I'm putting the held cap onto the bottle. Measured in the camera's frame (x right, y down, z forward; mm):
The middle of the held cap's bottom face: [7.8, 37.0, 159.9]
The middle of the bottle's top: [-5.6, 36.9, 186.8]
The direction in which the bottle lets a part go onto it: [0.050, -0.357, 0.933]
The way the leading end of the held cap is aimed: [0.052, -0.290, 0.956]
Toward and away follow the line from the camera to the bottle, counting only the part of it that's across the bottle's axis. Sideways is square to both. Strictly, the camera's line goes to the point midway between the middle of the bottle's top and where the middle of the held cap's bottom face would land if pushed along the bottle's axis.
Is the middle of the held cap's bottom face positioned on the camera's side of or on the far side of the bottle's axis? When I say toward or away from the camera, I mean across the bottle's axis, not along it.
Camera's side
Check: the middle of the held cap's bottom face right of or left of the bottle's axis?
Right
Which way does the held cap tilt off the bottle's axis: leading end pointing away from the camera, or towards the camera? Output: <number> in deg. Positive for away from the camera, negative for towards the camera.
4
